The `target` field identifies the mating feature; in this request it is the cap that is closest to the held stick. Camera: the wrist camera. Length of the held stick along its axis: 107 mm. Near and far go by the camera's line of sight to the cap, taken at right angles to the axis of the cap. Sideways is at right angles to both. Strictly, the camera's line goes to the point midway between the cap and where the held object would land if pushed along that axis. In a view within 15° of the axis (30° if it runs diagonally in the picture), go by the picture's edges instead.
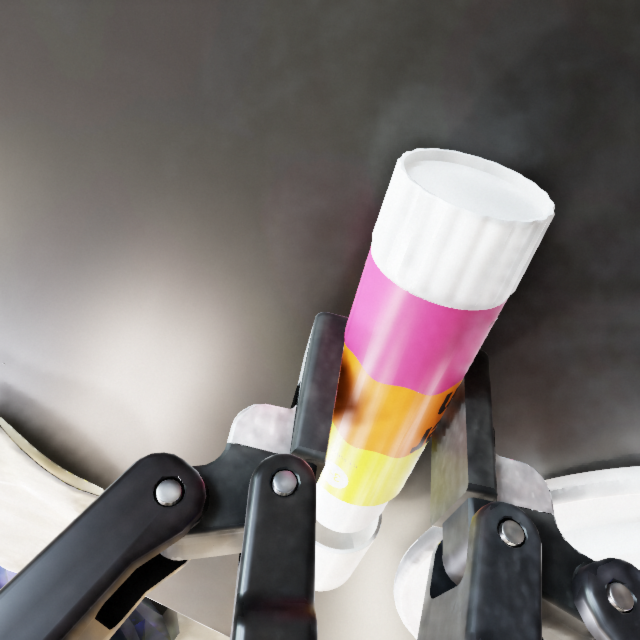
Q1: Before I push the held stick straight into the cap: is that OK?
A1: Yes. It's lined up and straight, so slide it straight in.
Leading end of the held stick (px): (341, 497)
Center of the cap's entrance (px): (337, 506)
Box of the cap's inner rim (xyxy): [294, 467, 379, 549]
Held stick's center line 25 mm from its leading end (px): (361, 450)
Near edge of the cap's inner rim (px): (318, 543)
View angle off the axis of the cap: 33°
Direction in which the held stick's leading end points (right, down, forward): [-0.20, 0.76, 0.62]
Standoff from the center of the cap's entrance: 5.6 mm
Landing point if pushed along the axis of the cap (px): (337, 506)
